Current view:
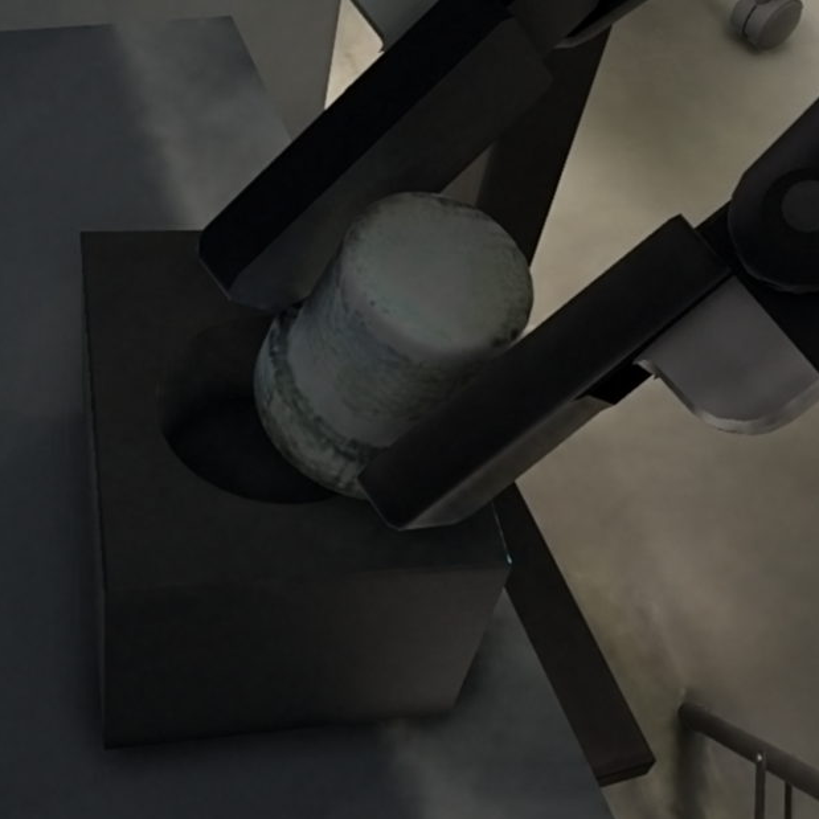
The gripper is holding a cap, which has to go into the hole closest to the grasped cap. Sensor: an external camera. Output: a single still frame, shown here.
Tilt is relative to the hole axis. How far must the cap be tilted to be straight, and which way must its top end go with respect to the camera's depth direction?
7 degrees, top end away from the camera

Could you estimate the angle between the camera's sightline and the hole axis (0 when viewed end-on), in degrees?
41 degrees

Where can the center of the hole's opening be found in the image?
(279, 403)

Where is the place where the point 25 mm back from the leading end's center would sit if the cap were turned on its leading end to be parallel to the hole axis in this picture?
(402, 232)

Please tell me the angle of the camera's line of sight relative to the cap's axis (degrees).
37 degrees

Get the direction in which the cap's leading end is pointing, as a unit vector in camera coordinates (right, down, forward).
[-0.30, 0.52, 0.80]

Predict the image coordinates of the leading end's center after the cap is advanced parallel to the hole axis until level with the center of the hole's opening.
(357, 428)

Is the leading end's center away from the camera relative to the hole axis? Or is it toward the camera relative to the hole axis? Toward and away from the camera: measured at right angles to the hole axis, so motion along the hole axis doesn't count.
toward

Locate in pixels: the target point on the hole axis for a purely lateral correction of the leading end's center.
(284, 374)

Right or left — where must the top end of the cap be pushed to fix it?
It must be pushed to the left.

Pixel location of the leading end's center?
(363, 399)

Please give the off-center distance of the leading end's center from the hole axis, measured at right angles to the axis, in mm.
9.3 mm

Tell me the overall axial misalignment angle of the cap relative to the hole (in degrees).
12 degrees
